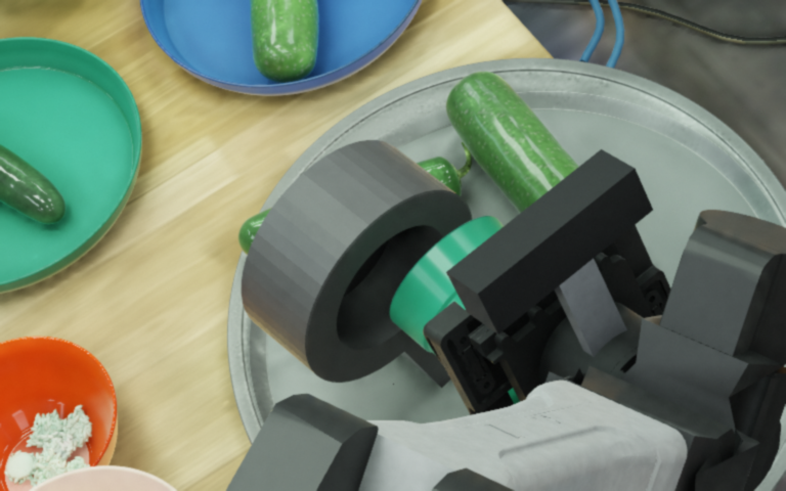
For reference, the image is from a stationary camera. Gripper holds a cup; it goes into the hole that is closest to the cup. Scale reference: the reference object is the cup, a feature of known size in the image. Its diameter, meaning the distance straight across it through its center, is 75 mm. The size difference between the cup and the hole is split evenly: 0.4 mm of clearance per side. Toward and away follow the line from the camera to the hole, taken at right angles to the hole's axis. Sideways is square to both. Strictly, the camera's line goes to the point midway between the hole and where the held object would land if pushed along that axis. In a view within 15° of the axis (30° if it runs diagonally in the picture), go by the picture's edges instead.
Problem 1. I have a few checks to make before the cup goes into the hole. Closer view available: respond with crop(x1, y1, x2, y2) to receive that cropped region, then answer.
crop(190, 50, 560, 420)
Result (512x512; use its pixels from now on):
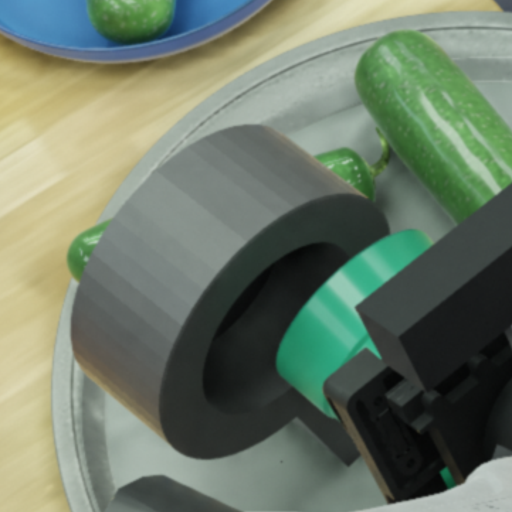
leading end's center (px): [352, 303]
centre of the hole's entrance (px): [279, 329]
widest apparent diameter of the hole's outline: 205 px
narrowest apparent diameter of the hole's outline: 101 px
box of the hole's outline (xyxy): [202, 242, 353, 414]
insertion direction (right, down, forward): [-0.68, -0.53, 0.50]
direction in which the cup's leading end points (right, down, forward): [-0.65, -0.67, 0.36]
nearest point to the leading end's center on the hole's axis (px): [303, 349]
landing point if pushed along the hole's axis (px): [327, 284]
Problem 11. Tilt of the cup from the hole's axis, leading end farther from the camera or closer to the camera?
closer
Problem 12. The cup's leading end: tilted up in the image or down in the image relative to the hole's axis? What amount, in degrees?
up, 7°
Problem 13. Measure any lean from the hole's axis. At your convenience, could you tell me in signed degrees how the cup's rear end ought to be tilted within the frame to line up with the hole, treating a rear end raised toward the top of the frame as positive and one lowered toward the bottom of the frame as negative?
+7°
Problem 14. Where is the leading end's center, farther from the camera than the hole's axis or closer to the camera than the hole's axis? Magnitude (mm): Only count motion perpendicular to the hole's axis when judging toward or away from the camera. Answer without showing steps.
farther, 7.4 mm
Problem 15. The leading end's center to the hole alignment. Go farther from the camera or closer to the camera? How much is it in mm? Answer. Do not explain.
closer, 7.4 mm
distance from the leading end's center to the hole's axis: 25.3 mm
